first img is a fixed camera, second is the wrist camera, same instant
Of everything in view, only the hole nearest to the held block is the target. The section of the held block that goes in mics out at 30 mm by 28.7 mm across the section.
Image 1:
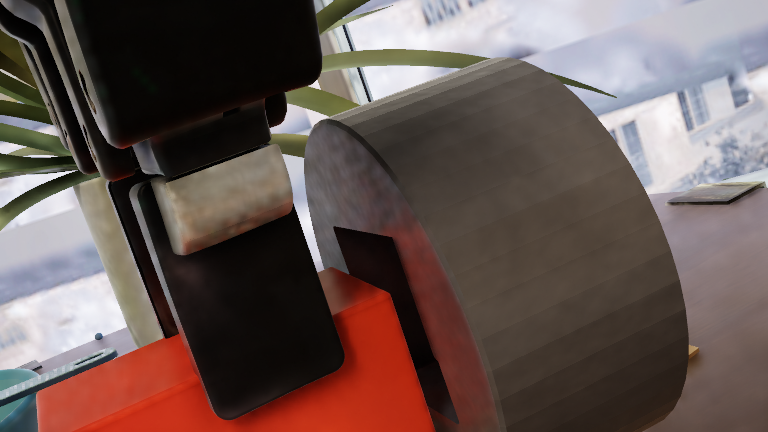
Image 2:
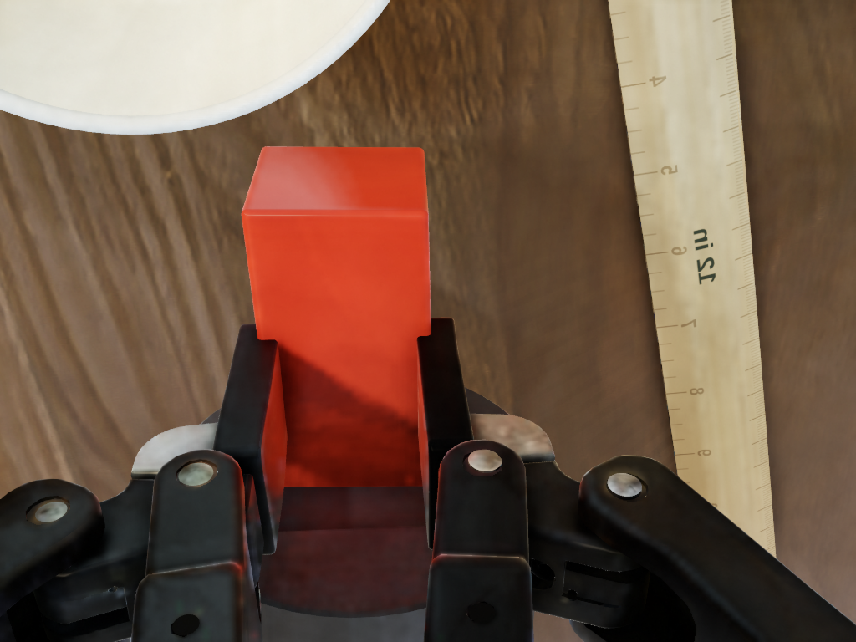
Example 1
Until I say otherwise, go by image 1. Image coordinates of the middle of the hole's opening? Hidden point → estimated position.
(391, 317)
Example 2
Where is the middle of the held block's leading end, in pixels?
(384, 350)
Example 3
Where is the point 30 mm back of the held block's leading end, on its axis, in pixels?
(227, 422)
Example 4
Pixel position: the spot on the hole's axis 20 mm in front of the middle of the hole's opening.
(288, 363)
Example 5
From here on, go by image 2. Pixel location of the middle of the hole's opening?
(359, 469)
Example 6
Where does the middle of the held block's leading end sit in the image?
(357, 441)
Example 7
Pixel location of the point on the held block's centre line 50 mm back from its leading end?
(352, 212)
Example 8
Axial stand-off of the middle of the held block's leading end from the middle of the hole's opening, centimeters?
0.33 cm
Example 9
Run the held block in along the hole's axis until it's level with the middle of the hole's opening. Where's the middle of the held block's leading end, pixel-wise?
(358, 453)
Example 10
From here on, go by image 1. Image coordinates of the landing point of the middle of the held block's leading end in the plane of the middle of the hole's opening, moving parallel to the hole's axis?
(400, 343)
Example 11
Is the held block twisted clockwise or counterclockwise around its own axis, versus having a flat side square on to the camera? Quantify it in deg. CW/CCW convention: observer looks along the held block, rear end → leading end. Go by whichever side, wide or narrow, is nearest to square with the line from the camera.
Clockwise, 21 degrees
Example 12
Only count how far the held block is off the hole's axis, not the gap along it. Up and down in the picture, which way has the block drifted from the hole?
Down
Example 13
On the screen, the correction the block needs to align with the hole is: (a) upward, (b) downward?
(a) upward
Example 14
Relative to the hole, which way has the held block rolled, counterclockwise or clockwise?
Clockwise
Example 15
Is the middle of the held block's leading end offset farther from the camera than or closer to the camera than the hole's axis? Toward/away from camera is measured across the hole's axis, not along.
Farther
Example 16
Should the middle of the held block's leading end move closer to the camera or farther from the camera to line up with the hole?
Closer
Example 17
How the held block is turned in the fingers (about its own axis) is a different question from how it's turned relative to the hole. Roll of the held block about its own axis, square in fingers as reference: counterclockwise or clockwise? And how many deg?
Clockwise, 2 degrees
